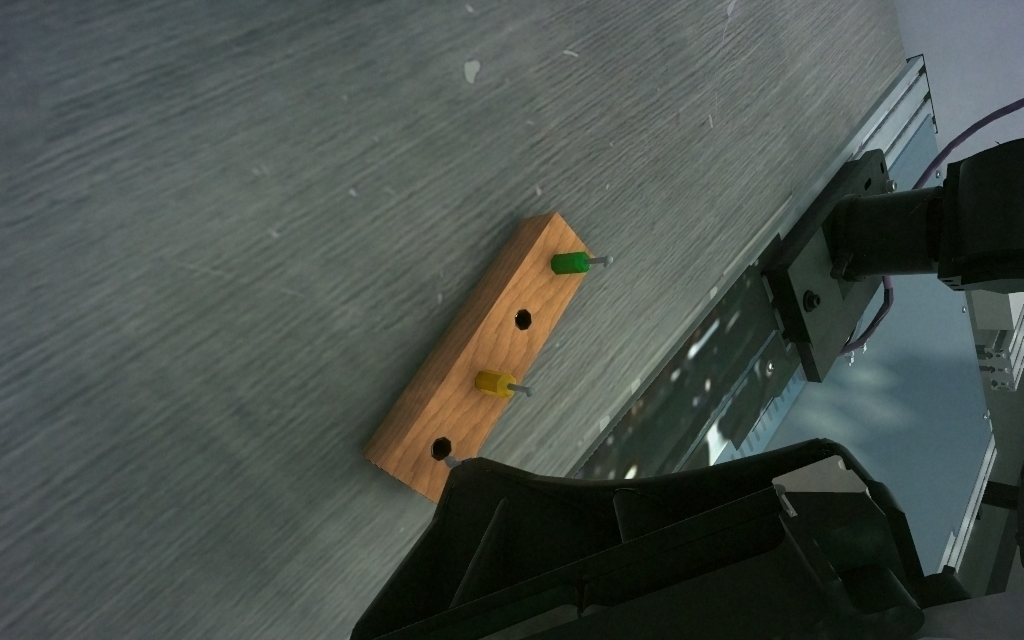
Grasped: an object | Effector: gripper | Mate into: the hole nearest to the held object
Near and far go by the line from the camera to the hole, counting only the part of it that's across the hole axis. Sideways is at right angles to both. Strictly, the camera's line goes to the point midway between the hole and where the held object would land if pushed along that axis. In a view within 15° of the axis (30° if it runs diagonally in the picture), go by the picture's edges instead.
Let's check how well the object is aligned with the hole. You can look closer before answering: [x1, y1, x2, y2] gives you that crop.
[390, 410, 490, 510]
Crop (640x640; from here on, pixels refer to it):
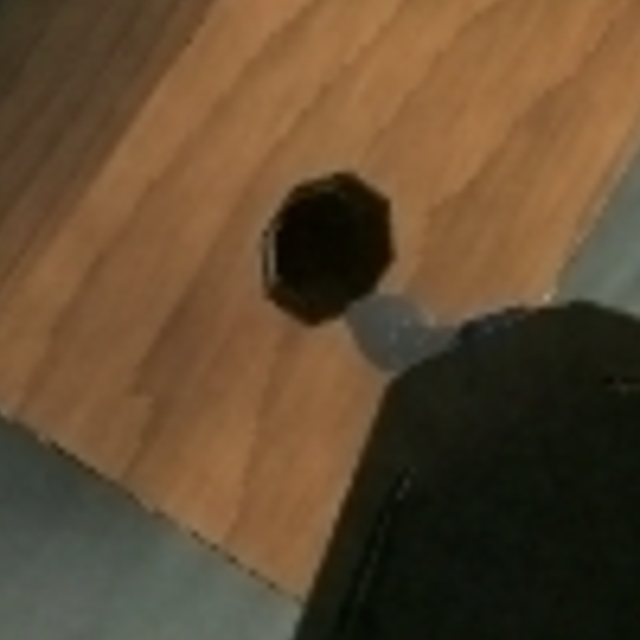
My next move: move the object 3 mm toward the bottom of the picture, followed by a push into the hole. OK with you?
No. That move goes the wrong way. Move the object 3 mm toward the top of the picture. Then guide it straight in.
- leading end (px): [356, 313]
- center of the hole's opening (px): [328, 249]
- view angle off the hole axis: 31.6°
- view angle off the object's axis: 31.6°
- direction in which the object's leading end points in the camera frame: [-0.57, -0.03, 0.82]
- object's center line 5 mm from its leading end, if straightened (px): [397, 333]
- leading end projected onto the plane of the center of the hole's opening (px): [313, 292]
